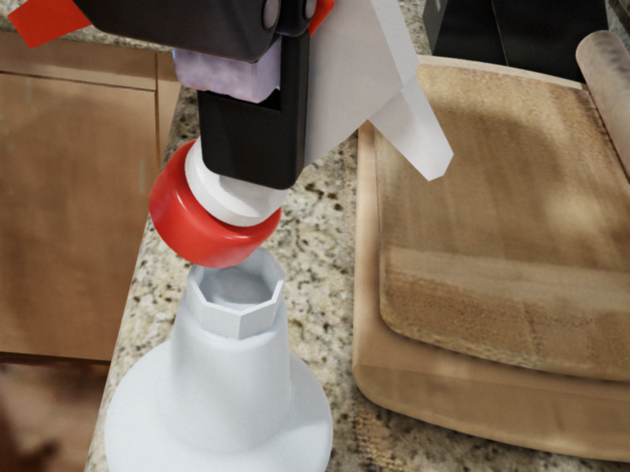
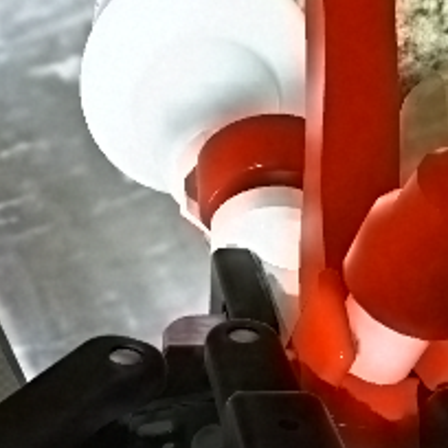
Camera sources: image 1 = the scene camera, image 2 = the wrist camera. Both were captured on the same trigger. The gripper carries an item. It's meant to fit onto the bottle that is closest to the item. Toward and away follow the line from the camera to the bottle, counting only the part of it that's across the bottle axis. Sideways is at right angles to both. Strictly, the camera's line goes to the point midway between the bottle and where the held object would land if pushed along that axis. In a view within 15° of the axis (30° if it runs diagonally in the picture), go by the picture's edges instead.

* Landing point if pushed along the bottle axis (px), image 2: (258, 143)
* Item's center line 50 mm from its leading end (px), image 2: (289, 351)
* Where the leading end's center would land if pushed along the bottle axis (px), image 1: (205, 244)

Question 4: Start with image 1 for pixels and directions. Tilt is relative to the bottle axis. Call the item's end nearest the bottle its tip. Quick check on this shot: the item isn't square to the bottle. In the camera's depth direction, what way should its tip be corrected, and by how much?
Toward the camera, 11°
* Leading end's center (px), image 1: (206, 214)
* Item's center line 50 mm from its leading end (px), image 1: (299, 105)

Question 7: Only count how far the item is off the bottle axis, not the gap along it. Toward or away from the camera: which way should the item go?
Toward the camera

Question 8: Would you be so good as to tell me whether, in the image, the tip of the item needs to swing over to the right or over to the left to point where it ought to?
It needs to swing 23° over to the right.
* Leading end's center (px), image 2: (266, 163)
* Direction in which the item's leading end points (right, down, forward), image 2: [0.02, -0.79, 0.61]
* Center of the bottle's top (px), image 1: (237, 275)
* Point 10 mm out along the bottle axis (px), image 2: (234, 207)
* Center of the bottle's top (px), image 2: (229, 190)
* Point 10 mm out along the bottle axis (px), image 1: (239, 252)
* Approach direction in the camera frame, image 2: [0.00, -0.46, 0.89]

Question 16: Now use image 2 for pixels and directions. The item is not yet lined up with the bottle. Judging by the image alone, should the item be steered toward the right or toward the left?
Toward the left

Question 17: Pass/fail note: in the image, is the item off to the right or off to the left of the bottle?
Off to the right
